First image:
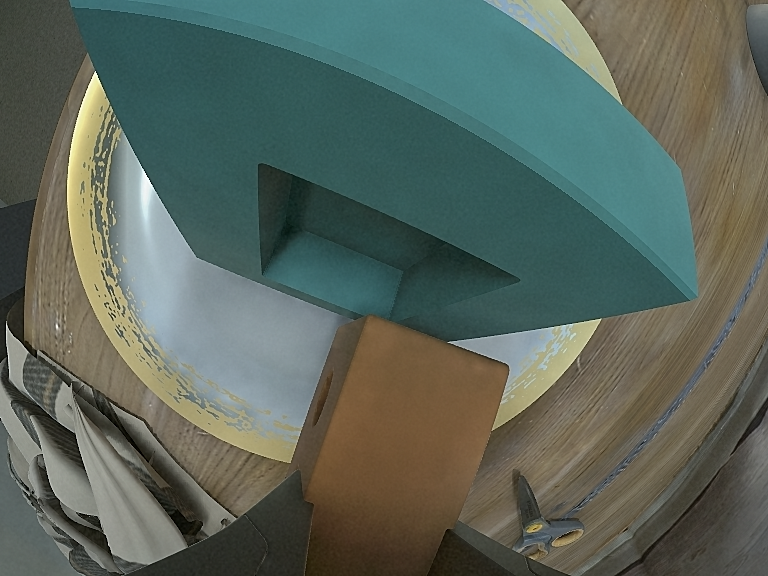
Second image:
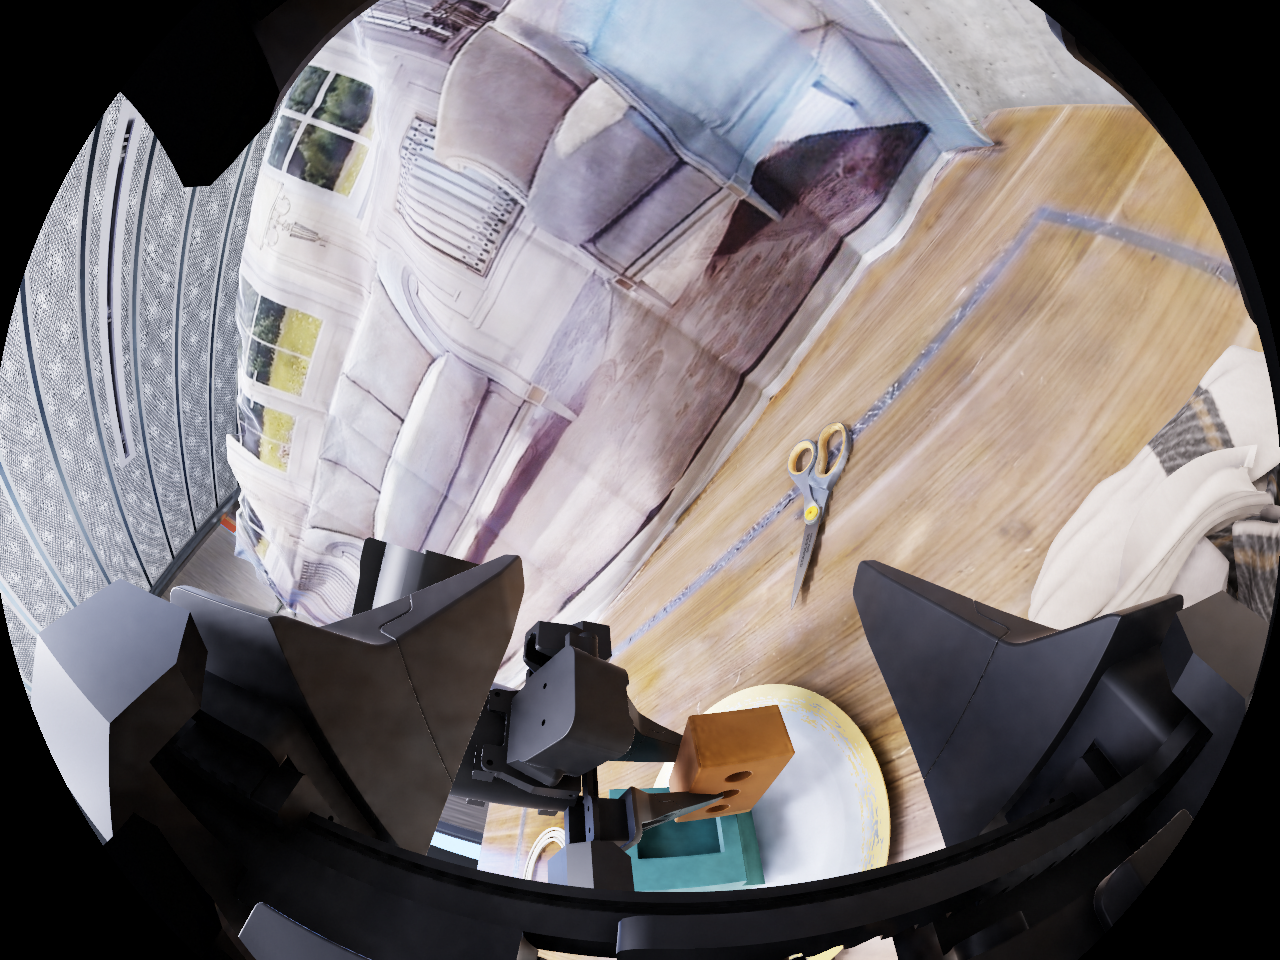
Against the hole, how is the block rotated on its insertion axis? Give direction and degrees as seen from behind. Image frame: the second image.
Anticlockwise 4°

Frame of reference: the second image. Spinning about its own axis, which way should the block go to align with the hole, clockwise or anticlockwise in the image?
It should go clockwise.

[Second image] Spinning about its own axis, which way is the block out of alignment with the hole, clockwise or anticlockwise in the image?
It's out anticlockwise.

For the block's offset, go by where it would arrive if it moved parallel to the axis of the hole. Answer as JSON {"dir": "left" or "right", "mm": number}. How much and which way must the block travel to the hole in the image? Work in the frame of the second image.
{"dir": "left", "mm": 12.5}

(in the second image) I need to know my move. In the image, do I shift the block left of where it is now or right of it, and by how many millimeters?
Left of it, 12.5 mm

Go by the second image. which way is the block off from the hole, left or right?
right

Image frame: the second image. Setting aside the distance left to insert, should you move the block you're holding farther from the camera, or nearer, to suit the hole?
Nearer

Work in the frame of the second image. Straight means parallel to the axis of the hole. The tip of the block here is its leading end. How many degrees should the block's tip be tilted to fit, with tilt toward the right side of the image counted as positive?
4°

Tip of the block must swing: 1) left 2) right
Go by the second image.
2

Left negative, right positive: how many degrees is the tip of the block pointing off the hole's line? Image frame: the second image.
-4°
